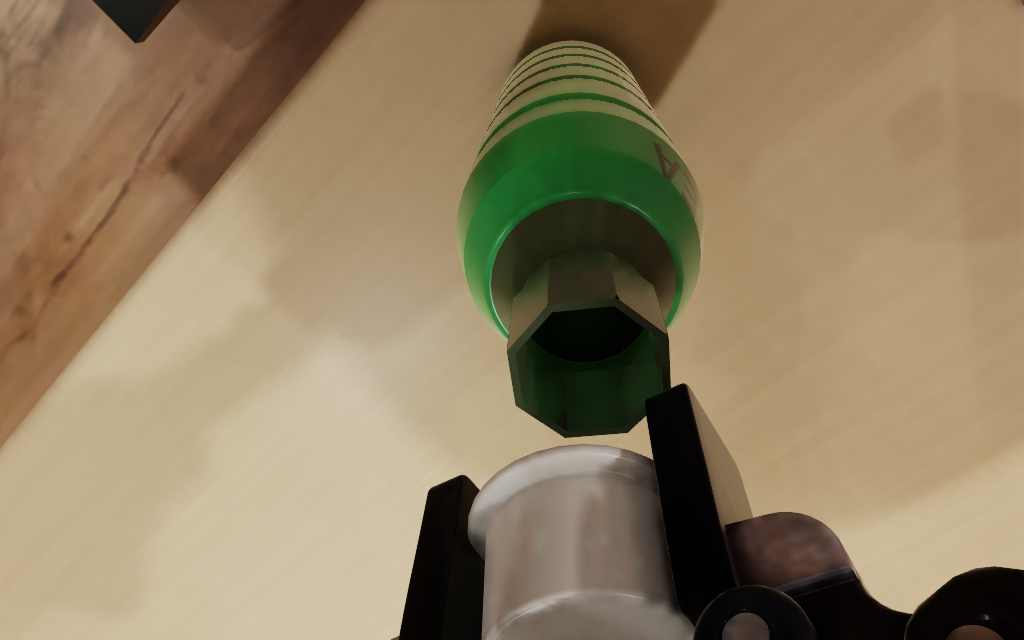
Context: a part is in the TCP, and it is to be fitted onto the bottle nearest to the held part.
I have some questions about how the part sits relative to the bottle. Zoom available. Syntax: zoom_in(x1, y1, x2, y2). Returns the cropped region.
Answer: zoom_in(380, 150, 870, 640)
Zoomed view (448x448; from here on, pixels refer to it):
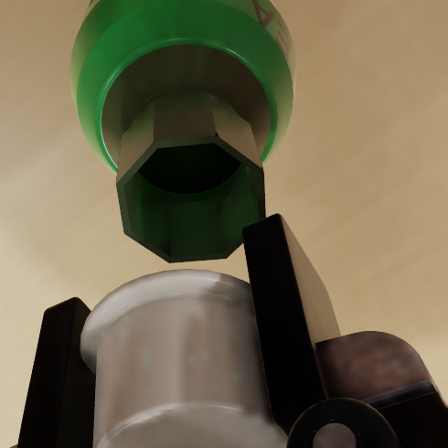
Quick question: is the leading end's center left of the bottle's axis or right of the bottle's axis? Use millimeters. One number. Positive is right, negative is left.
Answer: -3.2
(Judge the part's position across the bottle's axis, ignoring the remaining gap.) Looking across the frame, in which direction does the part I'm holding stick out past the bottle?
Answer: To the left.
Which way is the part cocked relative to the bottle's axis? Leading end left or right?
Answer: Left
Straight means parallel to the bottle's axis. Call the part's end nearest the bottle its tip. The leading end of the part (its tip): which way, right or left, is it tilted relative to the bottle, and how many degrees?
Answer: Left, 2°
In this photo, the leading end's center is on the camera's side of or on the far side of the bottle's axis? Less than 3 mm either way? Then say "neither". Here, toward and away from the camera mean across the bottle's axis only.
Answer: Far side
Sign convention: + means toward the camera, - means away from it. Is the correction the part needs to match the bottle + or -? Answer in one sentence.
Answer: The correction is +.
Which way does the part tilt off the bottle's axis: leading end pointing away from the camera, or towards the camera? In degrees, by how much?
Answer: Towards, 5 degrees
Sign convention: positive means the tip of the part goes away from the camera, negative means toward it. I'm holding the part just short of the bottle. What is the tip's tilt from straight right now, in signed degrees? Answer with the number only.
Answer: -5
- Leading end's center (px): (182,342)
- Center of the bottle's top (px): (191,204)
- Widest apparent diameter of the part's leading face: 205 px
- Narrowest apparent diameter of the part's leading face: 139 px
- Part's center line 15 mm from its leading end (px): (190,418)
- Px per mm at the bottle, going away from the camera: 4.5
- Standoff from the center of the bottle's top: 18.0 mm
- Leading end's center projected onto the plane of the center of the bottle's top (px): (179,277)
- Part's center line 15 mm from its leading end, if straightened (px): (186,413)
